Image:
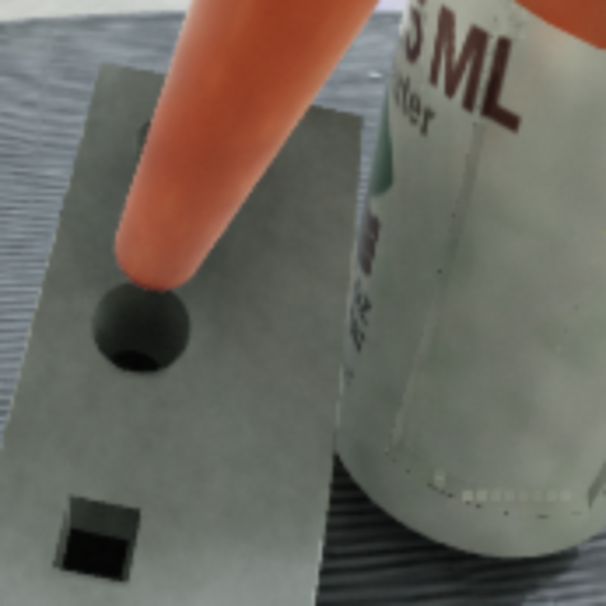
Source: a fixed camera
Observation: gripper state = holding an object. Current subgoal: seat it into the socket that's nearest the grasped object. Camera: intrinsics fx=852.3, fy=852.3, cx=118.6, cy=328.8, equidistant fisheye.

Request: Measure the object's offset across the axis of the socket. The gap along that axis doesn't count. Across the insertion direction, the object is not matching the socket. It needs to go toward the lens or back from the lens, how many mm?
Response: Toward the lens, 4.4 mm.
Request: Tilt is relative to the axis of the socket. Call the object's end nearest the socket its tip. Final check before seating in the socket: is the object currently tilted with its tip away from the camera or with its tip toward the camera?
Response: It is tilted with its tip 10° away from the camera.
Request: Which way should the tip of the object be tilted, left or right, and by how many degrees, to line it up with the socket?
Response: Right, 5 degrees
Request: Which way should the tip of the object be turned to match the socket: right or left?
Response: Right
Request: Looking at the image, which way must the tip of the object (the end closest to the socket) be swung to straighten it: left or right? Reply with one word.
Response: right
